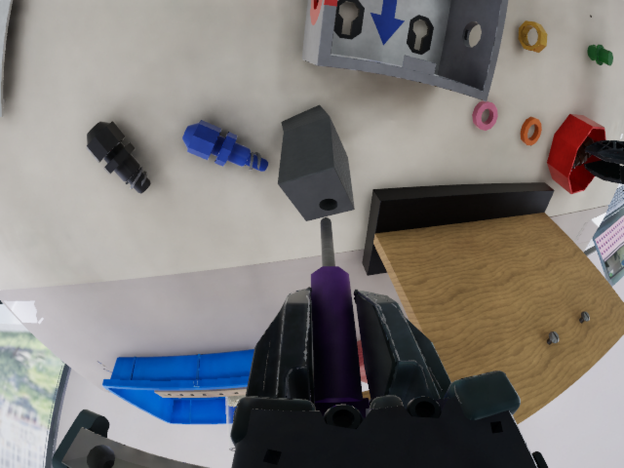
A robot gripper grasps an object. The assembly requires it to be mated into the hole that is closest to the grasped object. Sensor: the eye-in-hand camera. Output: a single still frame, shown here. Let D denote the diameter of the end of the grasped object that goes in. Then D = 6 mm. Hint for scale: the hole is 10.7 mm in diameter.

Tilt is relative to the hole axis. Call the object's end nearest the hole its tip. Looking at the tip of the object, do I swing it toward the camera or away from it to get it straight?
Toward

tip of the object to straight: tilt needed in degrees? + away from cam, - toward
-18°

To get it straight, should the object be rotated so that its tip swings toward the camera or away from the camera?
Toward the camera

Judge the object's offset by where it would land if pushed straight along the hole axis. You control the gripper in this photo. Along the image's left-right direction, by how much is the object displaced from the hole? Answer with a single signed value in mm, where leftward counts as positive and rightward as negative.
+2.0 mm

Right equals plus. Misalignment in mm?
-2.0 mm

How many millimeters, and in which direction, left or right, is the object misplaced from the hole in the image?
2.0 mm, left
